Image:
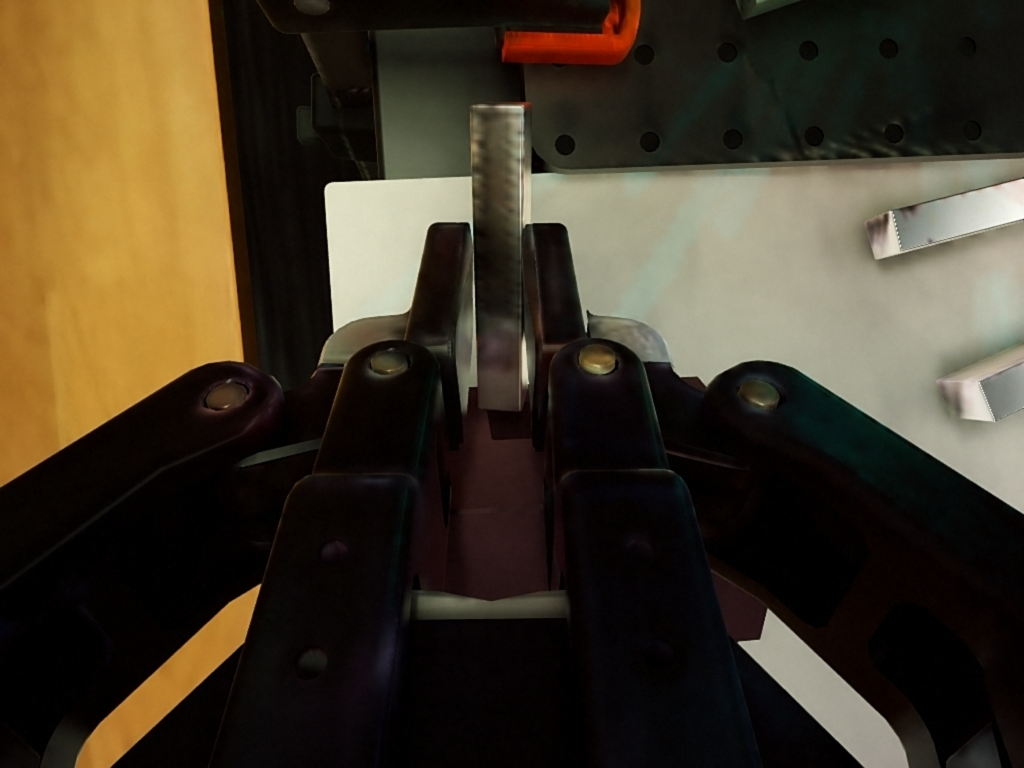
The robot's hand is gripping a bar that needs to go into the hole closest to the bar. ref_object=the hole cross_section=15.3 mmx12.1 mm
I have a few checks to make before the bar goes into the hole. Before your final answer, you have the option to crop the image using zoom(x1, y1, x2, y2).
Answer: zoom(340, 160, 640, 460)
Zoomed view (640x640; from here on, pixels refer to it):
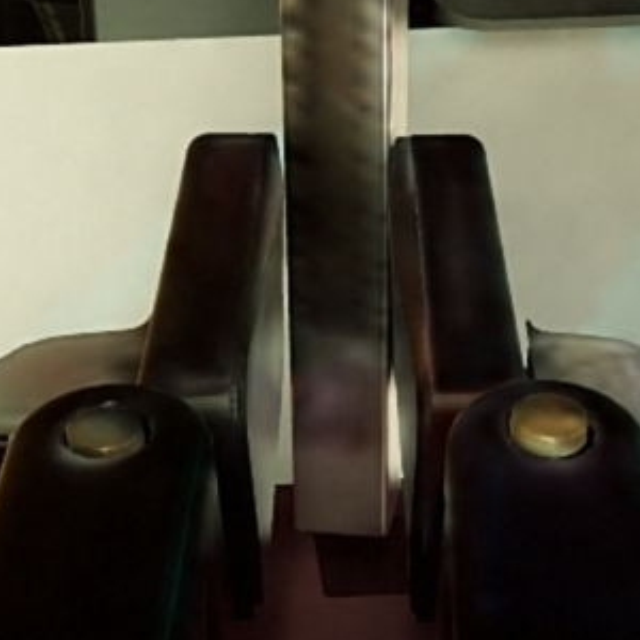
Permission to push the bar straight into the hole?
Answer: No. Turn the bar 14° counterclockwise, as seen from its rear end. Move the bar 3 mm right and 6 mm toward the camera. Then guide it straight in.
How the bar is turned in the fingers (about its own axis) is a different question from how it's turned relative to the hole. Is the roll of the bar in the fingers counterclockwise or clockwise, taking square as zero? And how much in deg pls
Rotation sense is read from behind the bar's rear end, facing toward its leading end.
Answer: clockwise, 8°
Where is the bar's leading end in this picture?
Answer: (348, 511)
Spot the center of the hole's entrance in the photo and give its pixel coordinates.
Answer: (380, 553)
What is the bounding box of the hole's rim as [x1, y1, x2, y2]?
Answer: [310, 513, 457, 599]
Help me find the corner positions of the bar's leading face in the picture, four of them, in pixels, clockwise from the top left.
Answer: (312, 483), (401, 488), (388, 541), (293, 535)
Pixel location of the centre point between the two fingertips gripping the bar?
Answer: (339, 235)
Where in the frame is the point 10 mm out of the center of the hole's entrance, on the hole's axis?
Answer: (381, 458)
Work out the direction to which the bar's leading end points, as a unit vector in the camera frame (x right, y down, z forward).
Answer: [0.00, 0.90, 0.44]
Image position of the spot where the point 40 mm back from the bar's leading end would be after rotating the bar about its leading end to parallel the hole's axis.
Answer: (347, 97)
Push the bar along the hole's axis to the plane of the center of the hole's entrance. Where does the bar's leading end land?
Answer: (349, 523)
